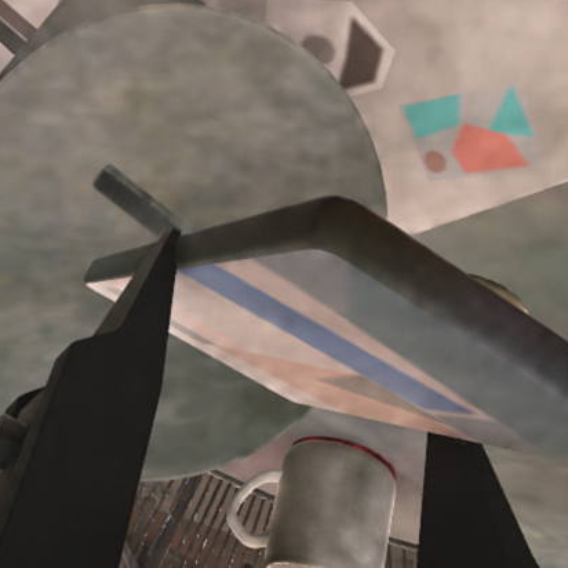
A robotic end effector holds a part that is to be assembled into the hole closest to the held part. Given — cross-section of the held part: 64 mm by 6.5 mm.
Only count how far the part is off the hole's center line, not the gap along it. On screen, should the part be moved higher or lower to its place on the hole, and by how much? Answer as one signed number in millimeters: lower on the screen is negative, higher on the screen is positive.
+16.9 mm
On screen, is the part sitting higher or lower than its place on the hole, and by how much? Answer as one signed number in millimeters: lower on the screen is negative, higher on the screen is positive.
-16.9 mm
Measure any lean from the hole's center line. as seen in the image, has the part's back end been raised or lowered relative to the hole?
it's been raised.
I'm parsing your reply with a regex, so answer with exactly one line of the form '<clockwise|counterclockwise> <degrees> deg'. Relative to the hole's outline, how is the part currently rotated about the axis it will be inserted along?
counterclockwise 6 deg
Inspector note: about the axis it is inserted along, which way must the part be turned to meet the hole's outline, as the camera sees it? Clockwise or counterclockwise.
clockwise
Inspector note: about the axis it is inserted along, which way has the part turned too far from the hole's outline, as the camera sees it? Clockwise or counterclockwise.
counterclockwise
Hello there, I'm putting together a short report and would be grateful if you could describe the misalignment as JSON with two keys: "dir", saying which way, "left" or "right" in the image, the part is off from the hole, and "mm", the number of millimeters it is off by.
{"dir": "left", "mm": 7.2}
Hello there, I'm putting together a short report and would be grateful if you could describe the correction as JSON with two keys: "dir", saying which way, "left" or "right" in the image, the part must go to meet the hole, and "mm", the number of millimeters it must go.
{"dir": "right", "mm": 7.2}
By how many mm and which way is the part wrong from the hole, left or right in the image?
7.2 mm left
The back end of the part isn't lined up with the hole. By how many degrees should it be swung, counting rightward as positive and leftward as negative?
-3°
